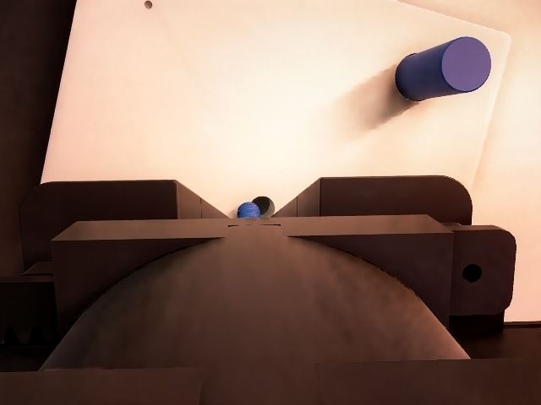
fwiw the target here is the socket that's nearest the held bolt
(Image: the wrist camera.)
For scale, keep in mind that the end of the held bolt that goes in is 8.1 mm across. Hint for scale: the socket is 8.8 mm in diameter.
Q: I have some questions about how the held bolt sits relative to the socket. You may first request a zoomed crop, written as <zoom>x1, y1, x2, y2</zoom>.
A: <zoom>200, 160, 300, 260</zoom>
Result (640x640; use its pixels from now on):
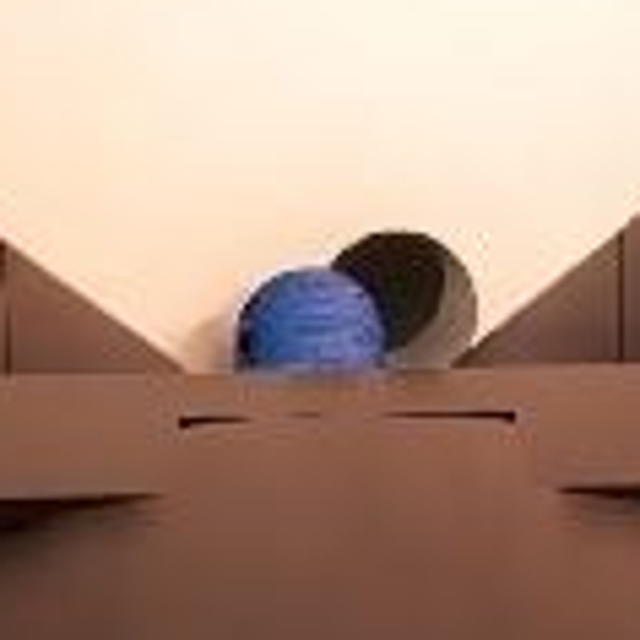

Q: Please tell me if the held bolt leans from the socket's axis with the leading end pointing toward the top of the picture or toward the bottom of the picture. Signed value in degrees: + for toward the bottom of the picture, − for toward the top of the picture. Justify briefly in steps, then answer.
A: Leading end at [309, 336]
10 mm back along its center line: [314, 403]
If it were straight, that would be at [326, 364]
The difference has a component of 38.7 px toward the bottom of the picture
At about 19.02 px/mm, that's 38.7 / 19.02 = 2.0 mm
Its rear end leans asin(2.0 / 10) = 12° that way, so its leading end points toward the top of the picture
Answer: -12

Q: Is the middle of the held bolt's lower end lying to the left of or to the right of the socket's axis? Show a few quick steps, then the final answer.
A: Leading end at [309, 336], socket at [395, 312]
Gap along the axis ≈ 1.8 mm
Pushed straight in, it lands at [306, 332]
Its miss has a component of 89.0 px to the left
Scale that way ≈ 18.01 px/mm
Offset = 89.0 / 18.01 = 4.9 mm
Answer: left

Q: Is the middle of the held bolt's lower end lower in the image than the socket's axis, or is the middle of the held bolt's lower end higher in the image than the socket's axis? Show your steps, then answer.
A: Leading end at [309, 336], socket at [395, 312]
Gap along the axis ≈ 1.8 mm
Pushed straight in, it lands at [306, 332]
Its miss has a component of 17.8 px toward the bottom of the picture
Scale that way ≈ 17.9 px/mm
Offset = 17.8 / 17.9 = 1.0 mm
Answer: lower

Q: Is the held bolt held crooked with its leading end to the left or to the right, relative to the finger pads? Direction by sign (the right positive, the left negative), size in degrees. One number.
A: -1
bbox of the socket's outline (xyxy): [316, 234, 475, 392]
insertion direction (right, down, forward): [-0.13, -0.13, 0.98]
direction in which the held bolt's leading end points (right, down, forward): [-0.06, -0.33, 0.94]
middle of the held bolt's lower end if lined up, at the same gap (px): [399, 317]
